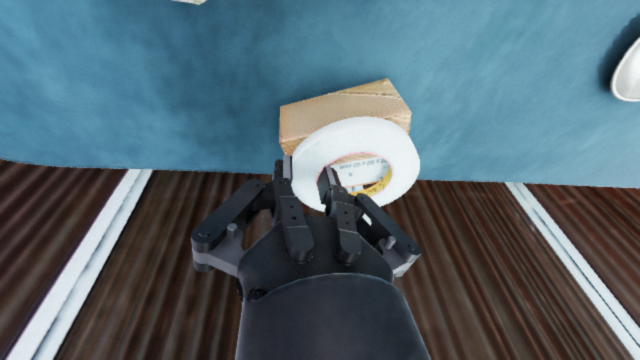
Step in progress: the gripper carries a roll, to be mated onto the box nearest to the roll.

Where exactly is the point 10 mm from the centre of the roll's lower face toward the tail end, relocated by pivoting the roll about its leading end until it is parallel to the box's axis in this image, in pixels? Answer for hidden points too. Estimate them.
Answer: (353, 178)

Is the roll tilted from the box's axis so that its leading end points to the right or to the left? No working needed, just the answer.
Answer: right

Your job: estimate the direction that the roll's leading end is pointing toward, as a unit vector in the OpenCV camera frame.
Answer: [-0.04, -0.79, 0.61]

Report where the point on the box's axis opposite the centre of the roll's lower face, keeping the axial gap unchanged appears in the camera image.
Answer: (349, 167)

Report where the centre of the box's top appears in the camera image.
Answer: (348, 162)

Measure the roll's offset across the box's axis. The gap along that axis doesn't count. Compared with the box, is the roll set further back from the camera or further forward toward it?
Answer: Further back

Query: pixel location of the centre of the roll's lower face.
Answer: (351, 170)

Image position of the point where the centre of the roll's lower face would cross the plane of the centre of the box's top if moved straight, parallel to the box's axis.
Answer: (350, 166)

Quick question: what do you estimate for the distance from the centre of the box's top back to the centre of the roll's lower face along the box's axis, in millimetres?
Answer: 6.4

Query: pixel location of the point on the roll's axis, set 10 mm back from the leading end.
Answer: (353, 178)

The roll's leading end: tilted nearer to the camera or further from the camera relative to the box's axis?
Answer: nearer

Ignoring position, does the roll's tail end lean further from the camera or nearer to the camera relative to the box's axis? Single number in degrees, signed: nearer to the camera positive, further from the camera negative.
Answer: -2

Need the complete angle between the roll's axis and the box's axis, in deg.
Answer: 2
